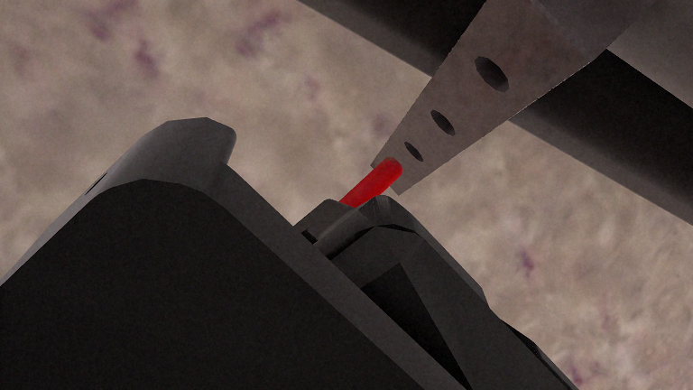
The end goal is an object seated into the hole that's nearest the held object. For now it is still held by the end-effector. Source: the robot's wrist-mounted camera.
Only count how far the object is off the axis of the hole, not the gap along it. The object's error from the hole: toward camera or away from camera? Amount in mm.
Toward camera, 2.1 mm.
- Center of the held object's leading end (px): (398, 162)
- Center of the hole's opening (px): (442, 122)
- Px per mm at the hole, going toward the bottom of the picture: 3.7
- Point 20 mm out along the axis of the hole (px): (388, 172)
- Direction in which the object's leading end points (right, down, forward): [0.73, -0.67, 0.15]
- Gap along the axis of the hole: 16.7 mm
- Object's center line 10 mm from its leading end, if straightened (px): (370, 188)
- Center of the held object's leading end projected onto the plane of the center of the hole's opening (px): (443, 120)
